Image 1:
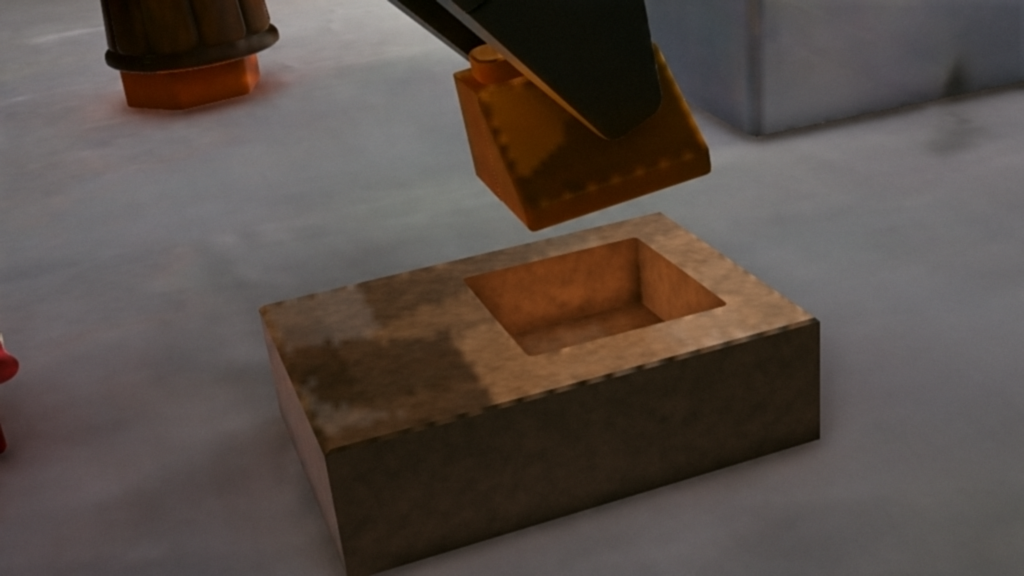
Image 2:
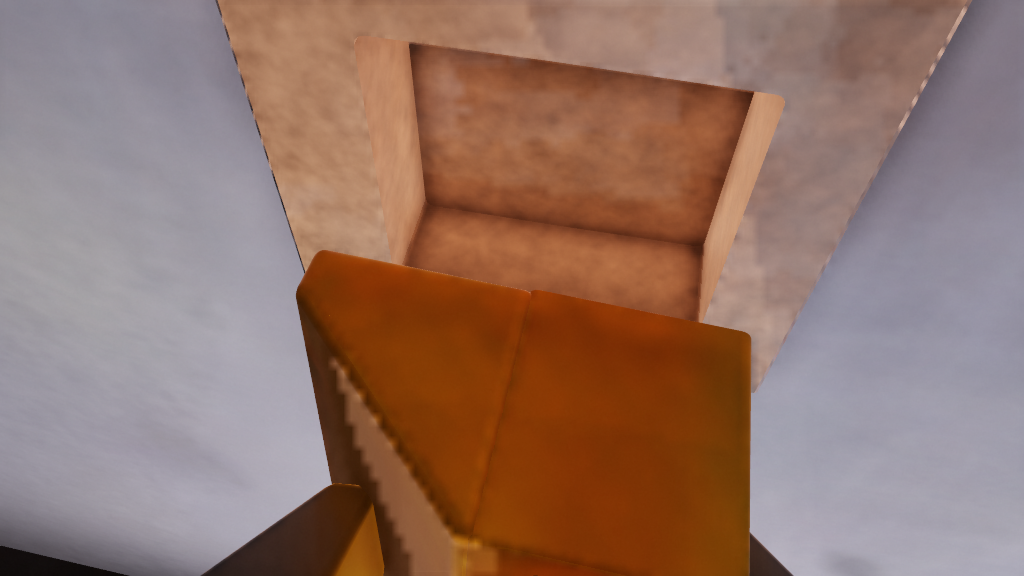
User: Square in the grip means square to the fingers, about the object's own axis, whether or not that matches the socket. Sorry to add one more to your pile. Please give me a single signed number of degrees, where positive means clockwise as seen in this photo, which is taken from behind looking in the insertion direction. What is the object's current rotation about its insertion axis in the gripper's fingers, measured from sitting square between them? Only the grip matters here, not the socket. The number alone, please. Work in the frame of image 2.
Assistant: 3

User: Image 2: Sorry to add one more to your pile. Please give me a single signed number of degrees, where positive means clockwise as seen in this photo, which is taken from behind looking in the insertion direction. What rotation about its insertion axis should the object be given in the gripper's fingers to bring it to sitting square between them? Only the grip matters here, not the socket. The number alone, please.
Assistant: -3

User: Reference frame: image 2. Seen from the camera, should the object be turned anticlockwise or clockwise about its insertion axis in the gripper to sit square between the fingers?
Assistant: Anticlockwise

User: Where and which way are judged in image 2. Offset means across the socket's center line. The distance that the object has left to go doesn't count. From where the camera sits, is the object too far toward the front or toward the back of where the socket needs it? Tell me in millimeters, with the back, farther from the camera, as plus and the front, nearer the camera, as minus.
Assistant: +1.9 mm

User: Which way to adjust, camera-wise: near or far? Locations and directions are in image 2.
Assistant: Near.

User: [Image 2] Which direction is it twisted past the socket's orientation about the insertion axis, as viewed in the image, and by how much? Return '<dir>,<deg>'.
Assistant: clockwise,2

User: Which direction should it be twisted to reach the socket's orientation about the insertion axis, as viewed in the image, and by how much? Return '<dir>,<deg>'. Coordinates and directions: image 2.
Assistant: counterclockwise,2

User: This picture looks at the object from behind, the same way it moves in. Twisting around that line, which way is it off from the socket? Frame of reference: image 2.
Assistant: Clockwise.

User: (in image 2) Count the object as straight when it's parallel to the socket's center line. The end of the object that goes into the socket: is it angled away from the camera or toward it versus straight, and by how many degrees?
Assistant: Away from the camera, 6°
